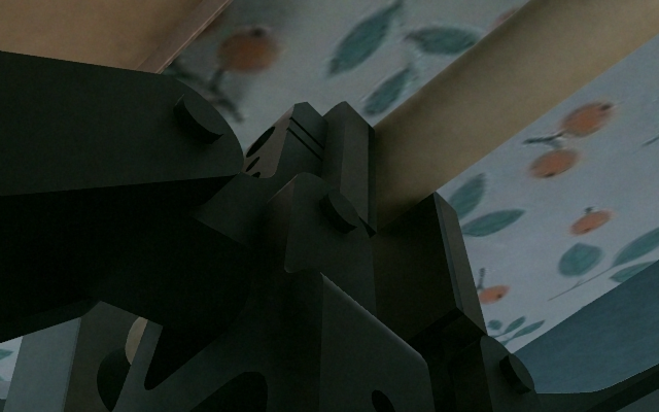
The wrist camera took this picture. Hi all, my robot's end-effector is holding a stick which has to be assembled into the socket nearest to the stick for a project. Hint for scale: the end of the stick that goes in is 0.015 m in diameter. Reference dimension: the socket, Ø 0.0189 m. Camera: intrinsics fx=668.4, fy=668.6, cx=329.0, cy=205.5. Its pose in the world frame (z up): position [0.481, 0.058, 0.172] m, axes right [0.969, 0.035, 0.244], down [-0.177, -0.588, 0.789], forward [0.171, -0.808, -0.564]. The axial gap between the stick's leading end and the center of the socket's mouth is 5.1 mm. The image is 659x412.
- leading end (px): (144, 353)
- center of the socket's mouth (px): (135, 385)
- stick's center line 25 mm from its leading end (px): (213, 301)
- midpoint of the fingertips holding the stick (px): (356, 207)
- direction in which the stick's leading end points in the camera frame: [-0.70, 0.54, 0.47]
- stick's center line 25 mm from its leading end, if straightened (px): (212, 300)
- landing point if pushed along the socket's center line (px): (132, 363)
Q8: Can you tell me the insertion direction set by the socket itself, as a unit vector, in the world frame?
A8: [-0.69, -0.73, 0.00]
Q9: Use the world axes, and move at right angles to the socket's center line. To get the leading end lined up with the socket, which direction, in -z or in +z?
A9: +z
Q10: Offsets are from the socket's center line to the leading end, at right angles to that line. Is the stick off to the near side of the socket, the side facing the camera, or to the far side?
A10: far
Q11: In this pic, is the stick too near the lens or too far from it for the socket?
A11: Too far
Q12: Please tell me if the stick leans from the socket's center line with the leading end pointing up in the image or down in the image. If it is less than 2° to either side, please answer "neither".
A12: neither
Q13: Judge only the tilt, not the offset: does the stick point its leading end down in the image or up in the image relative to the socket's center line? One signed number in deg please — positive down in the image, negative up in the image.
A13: -1
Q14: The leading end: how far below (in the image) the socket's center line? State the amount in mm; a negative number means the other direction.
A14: -4.4
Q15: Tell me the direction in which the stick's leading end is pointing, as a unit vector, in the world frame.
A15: [-0.69, -0.72, -0.01]
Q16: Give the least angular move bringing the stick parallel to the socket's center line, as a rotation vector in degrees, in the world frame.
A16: [0, 0, 0]
